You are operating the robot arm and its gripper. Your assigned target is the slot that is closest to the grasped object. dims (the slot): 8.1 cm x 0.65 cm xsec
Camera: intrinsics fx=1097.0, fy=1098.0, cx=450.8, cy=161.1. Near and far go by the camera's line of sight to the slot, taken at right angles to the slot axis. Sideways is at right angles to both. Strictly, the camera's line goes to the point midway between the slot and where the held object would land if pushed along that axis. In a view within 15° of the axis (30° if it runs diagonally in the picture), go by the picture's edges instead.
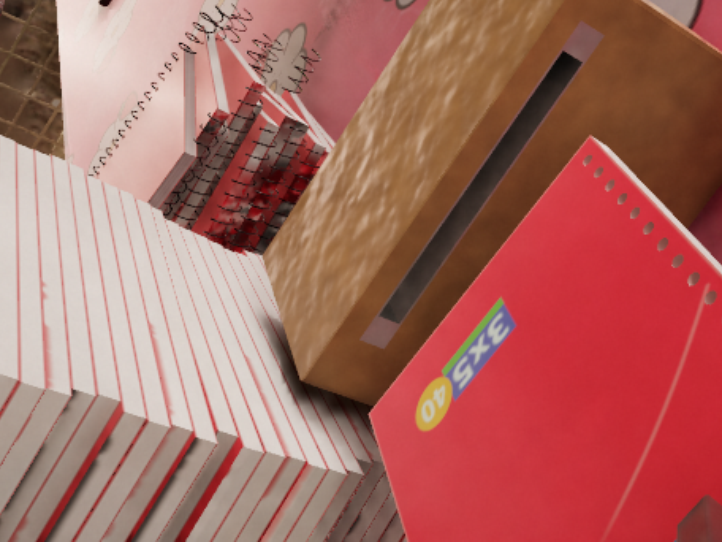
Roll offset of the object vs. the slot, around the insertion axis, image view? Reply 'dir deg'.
cw 3.8
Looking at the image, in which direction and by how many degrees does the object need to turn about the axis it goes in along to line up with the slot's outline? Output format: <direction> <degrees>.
counterclockwise 3.8
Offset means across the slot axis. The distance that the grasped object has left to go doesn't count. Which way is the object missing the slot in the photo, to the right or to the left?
It's missing it to the left.
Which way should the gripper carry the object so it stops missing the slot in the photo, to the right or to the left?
It should carry it to the right.
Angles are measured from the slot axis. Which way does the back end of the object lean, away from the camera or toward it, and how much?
Toward the camera, 4.6 degrees.
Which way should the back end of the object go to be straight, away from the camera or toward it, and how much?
Away from the camera, 4.6 degrees.
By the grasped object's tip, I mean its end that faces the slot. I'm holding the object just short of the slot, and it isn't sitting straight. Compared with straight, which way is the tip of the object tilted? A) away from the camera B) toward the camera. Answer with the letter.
A
